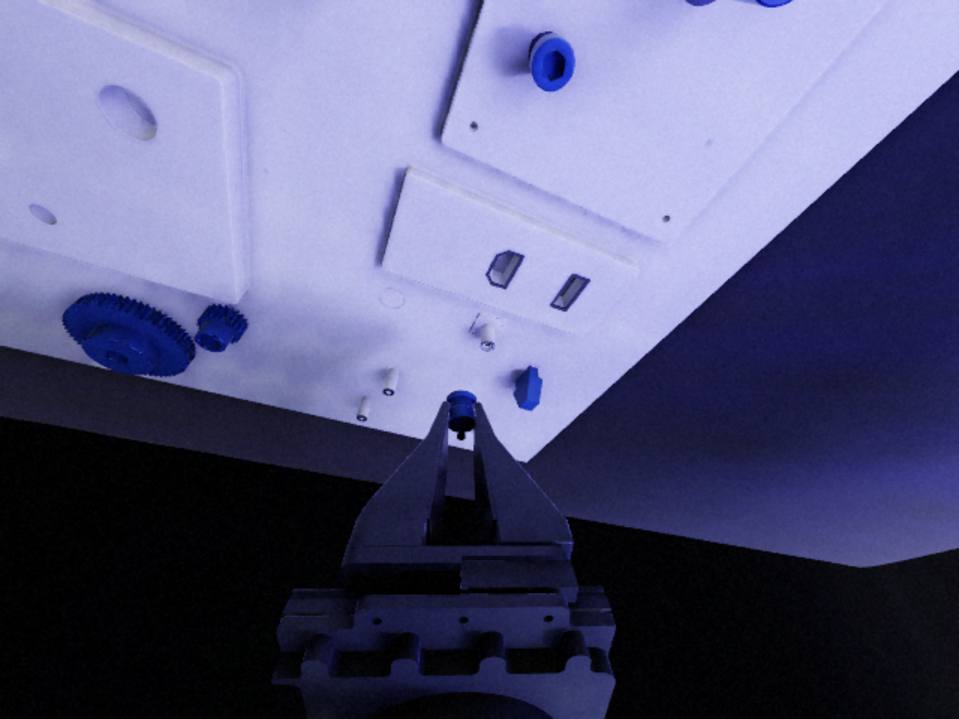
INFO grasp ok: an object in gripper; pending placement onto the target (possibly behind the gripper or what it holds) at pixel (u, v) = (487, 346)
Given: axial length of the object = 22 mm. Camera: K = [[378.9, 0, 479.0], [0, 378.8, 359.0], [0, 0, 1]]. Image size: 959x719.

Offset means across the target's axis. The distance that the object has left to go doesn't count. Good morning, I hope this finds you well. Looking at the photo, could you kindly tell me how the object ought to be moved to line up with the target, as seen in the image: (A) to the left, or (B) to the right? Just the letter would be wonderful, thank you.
B
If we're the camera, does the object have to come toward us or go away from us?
away from us
